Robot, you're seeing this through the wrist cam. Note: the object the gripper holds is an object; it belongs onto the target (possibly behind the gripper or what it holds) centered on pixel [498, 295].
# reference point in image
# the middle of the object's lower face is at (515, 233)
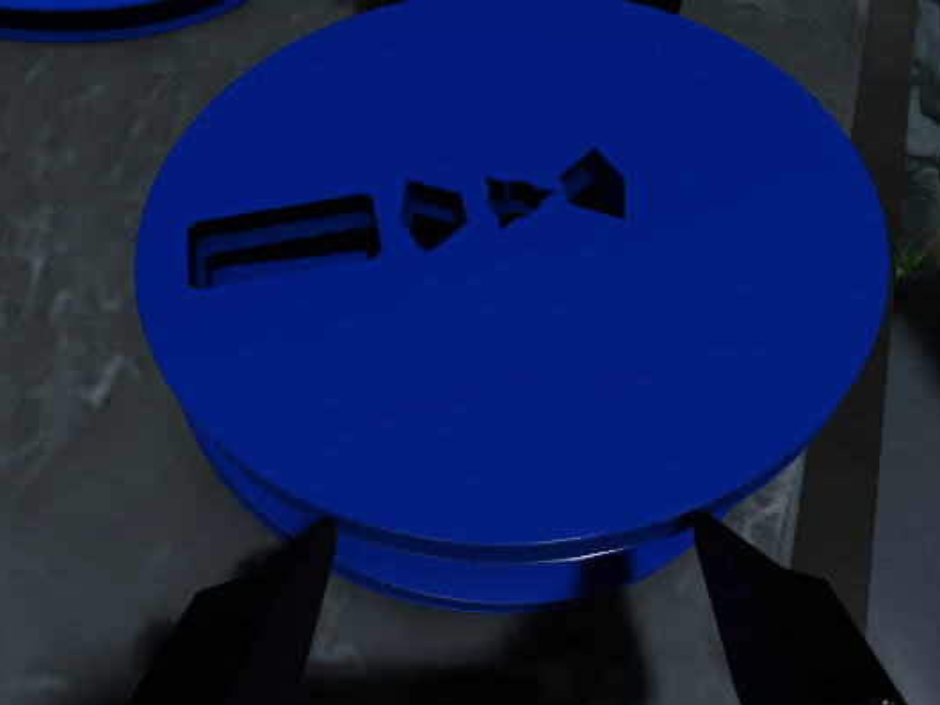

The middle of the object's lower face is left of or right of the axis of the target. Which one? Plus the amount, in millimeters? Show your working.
Lower end at (515, 233), target at (498, 295)
Gap along the axis ≈ 27.7 mm
Pushed straight on, it lands at (495, 296)
Its miss has a component of 2.4 px left
Scale that way ≈ 3.48 px/mm
Offset = 2.4 / 3.48 = 0.7 mm
=> 0.7 mm left

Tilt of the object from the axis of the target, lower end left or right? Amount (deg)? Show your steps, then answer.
Lower end at (515, 233)
10 mm back along its center line: (514, 203)
If it were straight, that would be at (523, 206)
The difference has a component of 9.7 px left
At about 4.12 px/mm, that's 9.7 / 4.12 = 2.4 mm
Its back end leans asin(2.4 / 10) = 14° that way, so its lower end points right
=> 14 degrees right
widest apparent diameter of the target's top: 630 px
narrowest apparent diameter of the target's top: 511 px
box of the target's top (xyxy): [158, 77, 779, 602]
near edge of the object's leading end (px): (412, 556)
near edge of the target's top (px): (405, 591)
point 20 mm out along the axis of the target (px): (512, 251)
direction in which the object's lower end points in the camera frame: [0.00, 0.50, 0.87]
